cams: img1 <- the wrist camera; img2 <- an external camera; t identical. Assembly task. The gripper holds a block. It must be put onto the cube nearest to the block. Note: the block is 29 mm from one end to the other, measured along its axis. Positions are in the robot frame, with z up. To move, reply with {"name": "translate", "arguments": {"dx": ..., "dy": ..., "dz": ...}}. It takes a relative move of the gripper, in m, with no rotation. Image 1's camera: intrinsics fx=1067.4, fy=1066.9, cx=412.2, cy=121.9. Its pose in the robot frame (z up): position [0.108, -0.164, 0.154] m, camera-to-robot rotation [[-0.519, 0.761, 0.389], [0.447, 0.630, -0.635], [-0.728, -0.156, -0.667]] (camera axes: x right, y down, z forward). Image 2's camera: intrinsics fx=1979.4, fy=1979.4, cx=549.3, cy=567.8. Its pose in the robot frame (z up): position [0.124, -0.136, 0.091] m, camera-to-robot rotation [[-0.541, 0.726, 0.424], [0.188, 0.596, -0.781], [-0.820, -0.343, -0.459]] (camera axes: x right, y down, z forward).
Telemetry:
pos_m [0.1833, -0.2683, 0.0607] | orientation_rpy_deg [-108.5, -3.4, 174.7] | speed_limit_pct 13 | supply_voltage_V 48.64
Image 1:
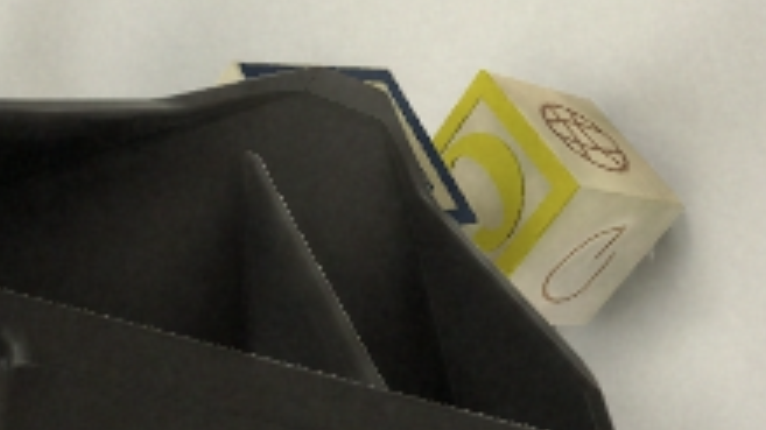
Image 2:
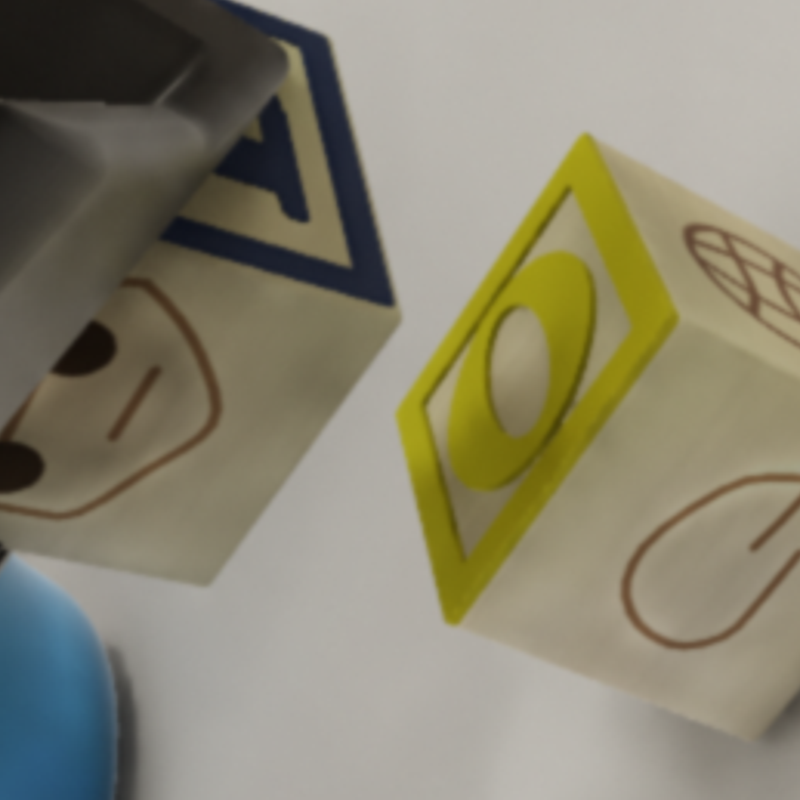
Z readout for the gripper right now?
0.0607
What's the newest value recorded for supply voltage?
48.64 V
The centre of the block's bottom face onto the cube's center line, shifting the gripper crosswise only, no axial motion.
{"name": "translate", "arguments": {"dx": -0.0036, "dy": -0.0012, "dz": 0.0000}}
